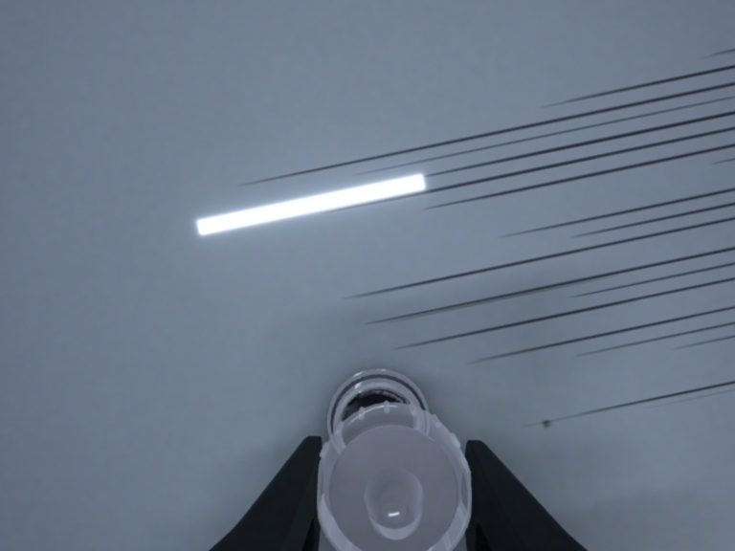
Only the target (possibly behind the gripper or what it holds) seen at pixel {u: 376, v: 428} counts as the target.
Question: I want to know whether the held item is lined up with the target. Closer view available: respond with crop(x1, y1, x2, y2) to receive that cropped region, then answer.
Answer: crop(220, 261, 510, 551)
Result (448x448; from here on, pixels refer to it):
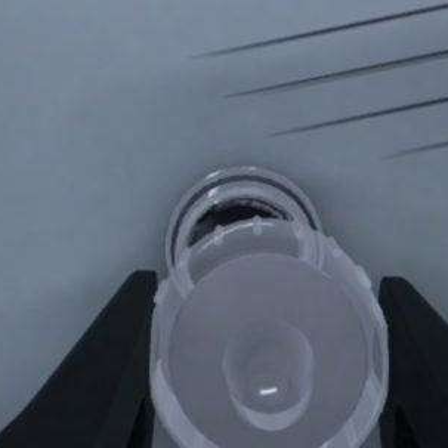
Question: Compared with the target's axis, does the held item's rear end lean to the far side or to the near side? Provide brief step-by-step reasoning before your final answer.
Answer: Leading end at (265, 331)
20 mm back along its center line: (270, 388)
If it were straight, that would be at (275, 406)
The difference has a component of 17.5 px to the near side
At about 9.01 px/mm, that's 17.5 / 9.01 = 1.9 mm
Its rear end leans asin(1.9 / 20) = 5° that way, so its leading end points to the far side
Answer: Near side
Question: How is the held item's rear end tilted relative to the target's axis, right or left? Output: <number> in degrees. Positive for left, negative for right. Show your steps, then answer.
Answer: Leading end at (265, 331)
20 mm back along its center line: (270, 388)
If it were straight, that would be at (275, 406)
The difference has a component of 3.1 px left
At about 9.12 px/mm, that's 3.1 / 9.12 = 0.3 mm
Its rear end leans asin(0.3 / 20) = 1° that way, so its leading end points right
Answer: 1
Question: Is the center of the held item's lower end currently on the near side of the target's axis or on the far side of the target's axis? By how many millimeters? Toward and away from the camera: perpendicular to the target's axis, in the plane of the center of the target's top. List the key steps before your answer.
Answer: Leading end at (265, 331), target at (241, 259)
Gap along the axis ≈ 35.5 mm
Pushed straight on, it lands at (255, 249)
Its miss has a component of 8.2 px to the near side
Scale that way ≈ 5.55 px/mm
Offset = 8.2 / 5.55 = 1.5 mm
Answer: Near side, 1.5 mm
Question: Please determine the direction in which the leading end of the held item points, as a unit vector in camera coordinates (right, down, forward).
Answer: [0.02, 0.07, 1.00]
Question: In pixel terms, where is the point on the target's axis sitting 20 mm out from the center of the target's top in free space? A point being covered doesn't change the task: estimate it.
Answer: (244, 300)
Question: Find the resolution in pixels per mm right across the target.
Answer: 5.6
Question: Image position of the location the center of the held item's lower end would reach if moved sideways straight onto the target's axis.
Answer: (248, 343)
